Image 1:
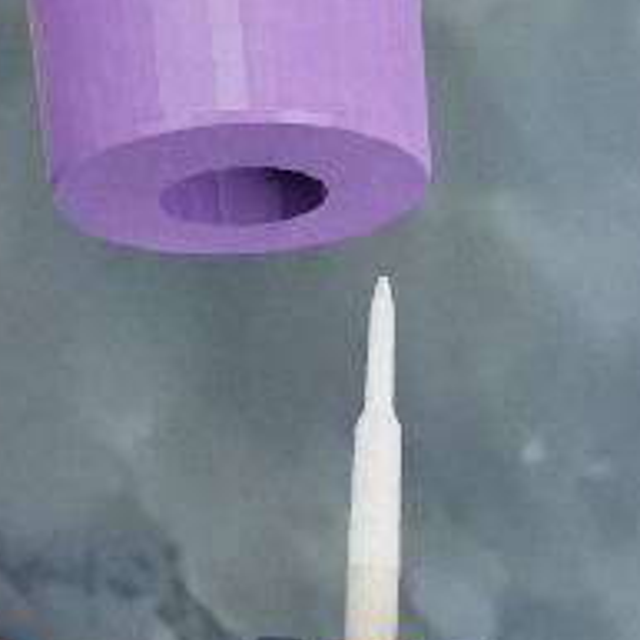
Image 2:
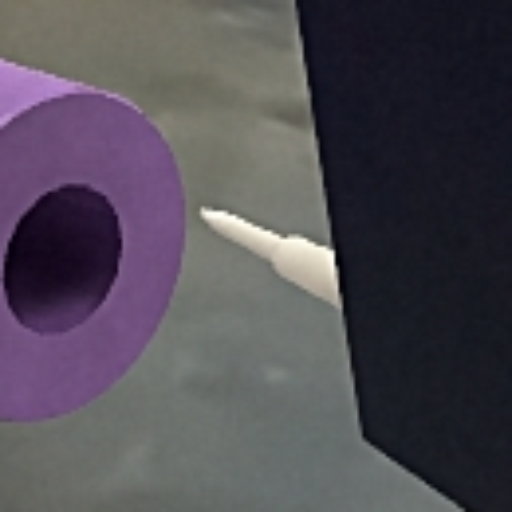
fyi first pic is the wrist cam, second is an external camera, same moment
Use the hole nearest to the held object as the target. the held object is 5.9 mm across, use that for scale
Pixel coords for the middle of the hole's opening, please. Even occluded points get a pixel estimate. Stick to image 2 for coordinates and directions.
[64, 260]

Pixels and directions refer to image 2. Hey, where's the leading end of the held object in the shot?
[202, 213]

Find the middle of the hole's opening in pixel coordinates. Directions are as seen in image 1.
[244, 198]

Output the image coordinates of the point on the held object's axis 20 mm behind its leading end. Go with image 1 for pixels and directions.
[373, 564]

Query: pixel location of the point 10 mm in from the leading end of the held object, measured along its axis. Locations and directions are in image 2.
[289, 256]

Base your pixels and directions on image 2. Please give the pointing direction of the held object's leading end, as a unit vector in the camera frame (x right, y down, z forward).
[-0.70, -0.37, 0.62]

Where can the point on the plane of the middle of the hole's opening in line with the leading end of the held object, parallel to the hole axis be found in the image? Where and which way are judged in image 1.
[376, 187]

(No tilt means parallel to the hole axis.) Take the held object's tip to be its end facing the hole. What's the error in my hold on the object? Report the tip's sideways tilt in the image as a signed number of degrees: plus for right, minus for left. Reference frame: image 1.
7°

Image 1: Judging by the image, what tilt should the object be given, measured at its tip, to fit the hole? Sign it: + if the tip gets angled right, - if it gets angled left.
-7°

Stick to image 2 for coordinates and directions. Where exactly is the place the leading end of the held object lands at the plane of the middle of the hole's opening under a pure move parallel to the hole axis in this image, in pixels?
[148, 194]

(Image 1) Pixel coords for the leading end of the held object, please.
[383, 278]

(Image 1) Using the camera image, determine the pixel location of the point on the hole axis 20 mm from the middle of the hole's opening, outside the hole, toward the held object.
[270, 490]

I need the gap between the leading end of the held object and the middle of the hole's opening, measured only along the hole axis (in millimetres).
6.0 mm

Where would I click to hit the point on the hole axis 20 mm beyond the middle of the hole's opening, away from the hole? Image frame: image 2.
[256, 333]

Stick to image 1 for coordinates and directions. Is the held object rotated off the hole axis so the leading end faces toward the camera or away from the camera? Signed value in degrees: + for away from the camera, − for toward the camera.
-1

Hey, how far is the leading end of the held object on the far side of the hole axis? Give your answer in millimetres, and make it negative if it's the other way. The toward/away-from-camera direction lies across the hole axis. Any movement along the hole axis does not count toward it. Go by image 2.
6.2

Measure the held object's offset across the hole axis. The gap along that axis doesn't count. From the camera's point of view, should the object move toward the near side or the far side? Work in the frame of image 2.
Toward the near side.
